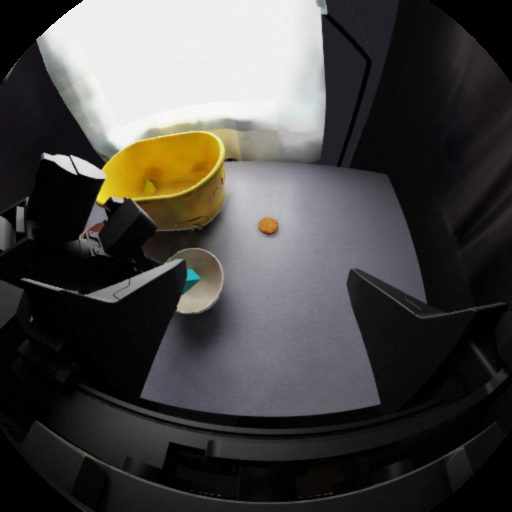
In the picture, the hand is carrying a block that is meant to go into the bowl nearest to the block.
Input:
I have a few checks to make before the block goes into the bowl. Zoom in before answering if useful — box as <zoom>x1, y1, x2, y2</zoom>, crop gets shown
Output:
<zoom>130, 200, 280, 350</zoom>
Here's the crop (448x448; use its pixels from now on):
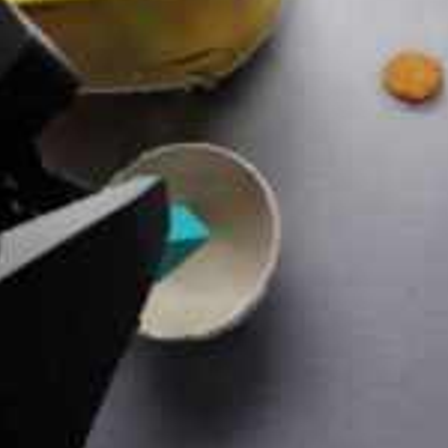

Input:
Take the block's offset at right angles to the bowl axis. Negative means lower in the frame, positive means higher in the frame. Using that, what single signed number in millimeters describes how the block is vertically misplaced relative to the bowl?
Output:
-8.4 mm

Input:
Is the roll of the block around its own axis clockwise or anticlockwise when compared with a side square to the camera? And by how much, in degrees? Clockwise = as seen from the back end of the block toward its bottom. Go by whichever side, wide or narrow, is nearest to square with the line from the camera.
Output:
7° anticlockwise

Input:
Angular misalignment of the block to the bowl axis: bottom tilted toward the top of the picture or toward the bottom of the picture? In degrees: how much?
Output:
11° down

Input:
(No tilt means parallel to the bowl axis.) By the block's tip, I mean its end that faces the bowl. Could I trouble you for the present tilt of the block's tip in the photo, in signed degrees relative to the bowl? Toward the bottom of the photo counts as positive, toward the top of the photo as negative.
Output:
+11°
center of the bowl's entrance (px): (176, 236)
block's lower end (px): (171, 245)
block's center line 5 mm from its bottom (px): (168, 240)
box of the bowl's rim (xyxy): [86, 146, 274, 335]
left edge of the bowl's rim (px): (87, 234)
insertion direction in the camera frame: [0.02, 0.43, 0.90]
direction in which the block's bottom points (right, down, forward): [0.06, 0.59, 0.80]
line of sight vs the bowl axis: 27°

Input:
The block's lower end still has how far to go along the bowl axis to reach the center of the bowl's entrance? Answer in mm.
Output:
Hard to tell from this far: about 4 to 41 mm. A closer look would settle it.
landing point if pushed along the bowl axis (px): (176, 250)
